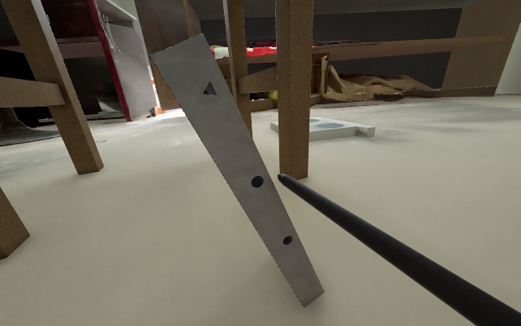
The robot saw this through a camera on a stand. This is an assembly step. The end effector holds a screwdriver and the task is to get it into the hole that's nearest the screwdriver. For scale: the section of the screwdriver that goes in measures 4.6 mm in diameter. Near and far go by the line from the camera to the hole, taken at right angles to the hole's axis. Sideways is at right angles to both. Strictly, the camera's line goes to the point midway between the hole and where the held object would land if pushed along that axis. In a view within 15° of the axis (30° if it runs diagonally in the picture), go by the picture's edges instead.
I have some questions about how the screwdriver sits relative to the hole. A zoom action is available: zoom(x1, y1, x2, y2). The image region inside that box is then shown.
zoom(230, 130, 330, 230)
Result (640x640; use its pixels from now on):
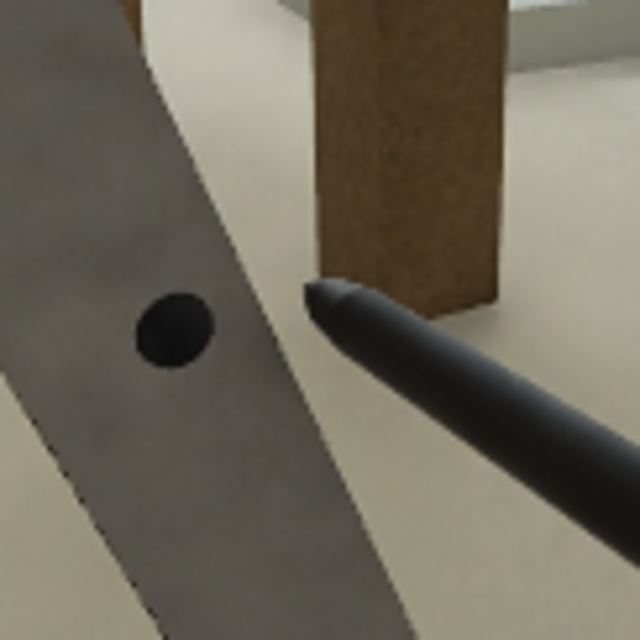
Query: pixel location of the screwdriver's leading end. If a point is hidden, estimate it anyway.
[311, 290]
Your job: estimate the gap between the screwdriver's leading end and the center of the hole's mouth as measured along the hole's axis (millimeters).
1.0 mm
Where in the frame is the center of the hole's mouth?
[175, 331]
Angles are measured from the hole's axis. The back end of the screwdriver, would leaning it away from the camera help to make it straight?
Yes
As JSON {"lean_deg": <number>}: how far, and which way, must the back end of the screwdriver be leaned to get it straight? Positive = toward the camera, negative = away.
{"lean_deg": -3}
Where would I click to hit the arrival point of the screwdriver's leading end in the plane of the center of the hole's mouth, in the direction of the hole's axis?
[304, 285]
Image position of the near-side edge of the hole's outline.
[148, 306]
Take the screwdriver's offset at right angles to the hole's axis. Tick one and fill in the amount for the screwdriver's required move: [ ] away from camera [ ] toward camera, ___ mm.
Toward camera, 4.9 mm
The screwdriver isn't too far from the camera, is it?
Yes, it is.
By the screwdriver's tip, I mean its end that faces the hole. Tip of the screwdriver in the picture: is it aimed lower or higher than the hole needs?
lower
